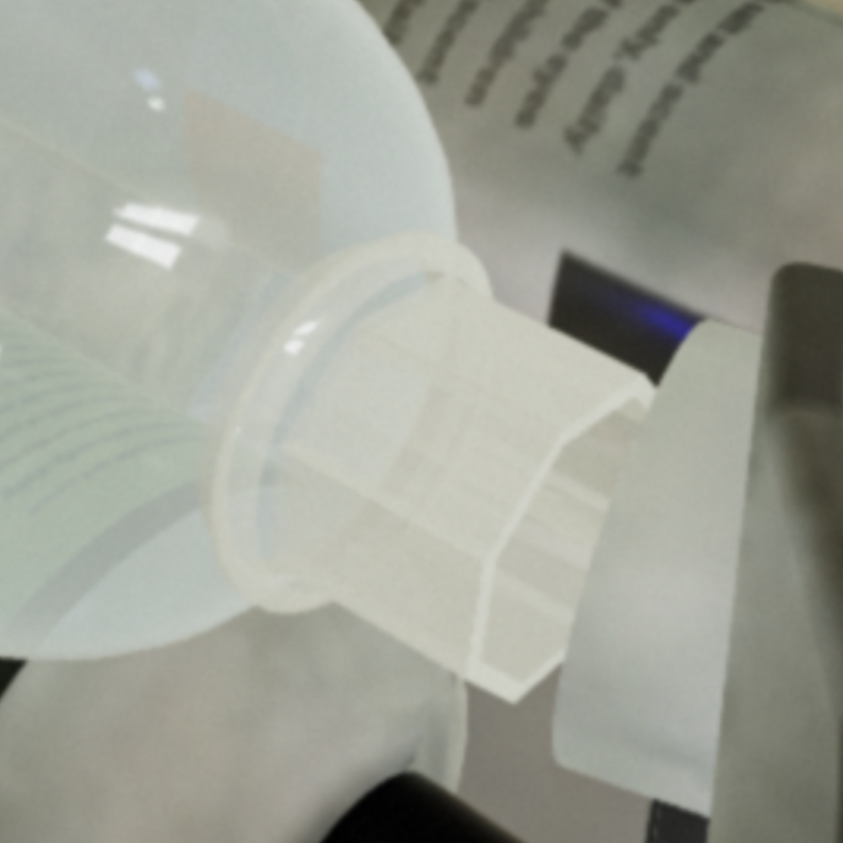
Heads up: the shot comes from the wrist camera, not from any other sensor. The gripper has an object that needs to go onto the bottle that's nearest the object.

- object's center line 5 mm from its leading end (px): [713, 566]
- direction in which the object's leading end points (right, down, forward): [-0.93, -0.30, 0.19]
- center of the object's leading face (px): [636, 541]
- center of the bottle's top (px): [577, 541]
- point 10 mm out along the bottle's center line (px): [709, 613]
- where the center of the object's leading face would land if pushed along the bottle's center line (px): [580, 511]
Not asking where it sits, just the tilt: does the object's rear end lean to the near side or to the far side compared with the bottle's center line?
far side
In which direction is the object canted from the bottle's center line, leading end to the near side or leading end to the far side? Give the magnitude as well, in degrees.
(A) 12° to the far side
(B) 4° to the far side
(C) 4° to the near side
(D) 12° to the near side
D
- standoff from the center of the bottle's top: 4 mm
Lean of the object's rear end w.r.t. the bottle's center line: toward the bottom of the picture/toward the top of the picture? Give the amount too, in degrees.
up, 9°
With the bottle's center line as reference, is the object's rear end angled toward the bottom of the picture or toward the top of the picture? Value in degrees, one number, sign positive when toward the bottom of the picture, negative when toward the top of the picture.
-9
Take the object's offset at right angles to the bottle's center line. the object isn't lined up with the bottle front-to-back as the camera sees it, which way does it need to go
back, away from the camera
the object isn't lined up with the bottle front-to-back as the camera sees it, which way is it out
forward, toward the camera
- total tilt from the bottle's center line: 15°
